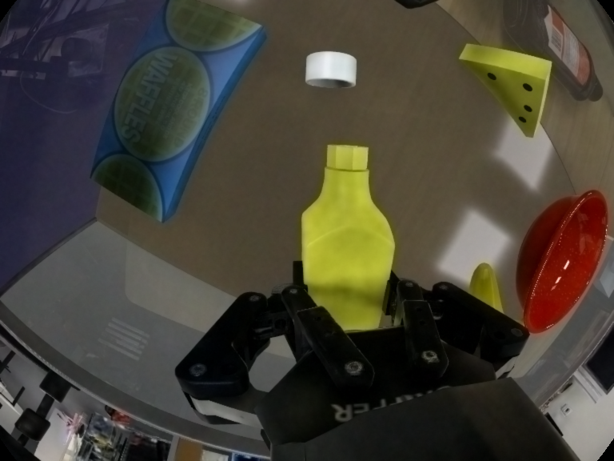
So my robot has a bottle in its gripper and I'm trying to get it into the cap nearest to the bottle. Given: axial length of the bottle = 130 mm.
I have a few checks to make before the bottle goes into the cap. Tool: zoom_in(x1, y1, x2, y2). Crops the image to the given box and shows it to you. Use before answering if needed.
zoom_in(220, 20, 480, 280)
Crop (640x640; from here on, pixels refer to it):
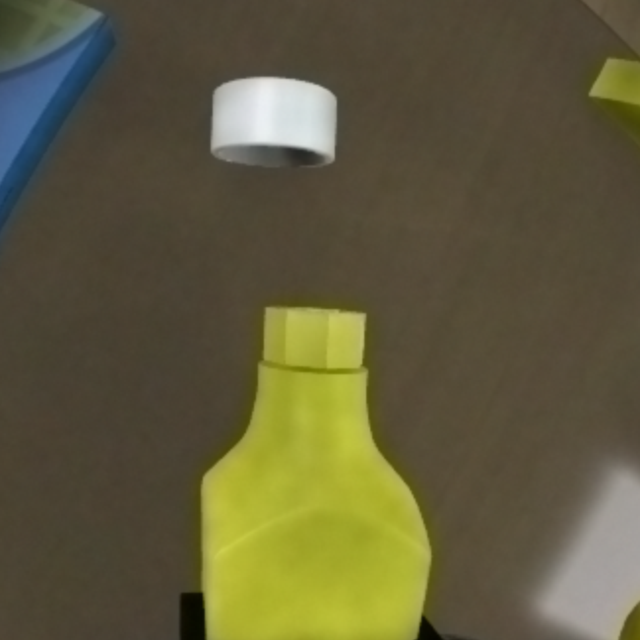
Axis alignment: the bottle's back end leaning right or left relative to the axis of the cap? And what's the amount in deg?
right, 0.9°
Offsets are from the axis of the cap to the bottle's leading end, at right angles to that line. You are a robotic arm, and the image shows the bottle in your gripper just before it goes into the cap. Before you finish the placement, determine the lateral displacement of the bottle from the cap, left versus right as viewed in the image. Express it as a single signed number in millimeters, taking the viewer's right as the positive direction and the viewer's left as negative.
+10.7 mm
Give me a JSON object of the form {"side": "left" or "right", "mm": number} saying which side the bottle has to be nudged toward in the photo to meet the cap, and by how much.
{"side": "left", "mm": 10.7}
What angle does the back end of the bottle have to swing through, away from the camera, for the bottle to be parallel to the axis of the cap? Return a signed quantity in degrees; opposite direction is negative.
0.1
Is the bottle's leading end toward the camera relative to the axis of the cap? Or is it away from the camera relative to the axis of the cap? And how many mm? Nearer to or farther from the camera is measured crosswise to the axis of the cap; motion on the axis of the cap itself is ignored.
Can't tell exactly from this view: somewhere between 10.0 mm toward and 0.0 mm. I'd look again from closer, or from another side.
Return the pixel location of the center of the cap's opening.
(272, 156)
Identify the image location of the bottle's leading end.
(316, 309)
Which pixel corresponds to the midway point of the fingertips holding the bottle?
(288, 621)
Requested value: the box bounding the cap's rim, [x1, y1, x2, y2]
[218, 145, 326, 165]
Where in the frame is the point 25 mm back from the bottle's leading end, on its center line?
(310, 423)
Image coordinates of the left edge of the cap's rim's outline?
(218, 155)
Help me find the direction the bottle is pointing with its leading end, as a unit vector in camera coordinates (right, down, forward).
[0.02, -0.93, -0.37]
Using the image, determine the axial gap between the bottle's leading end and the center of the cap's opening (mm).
33.6 mm
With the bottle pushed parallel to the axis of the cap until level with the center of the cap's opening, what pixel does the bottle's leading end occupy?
(323, 155)
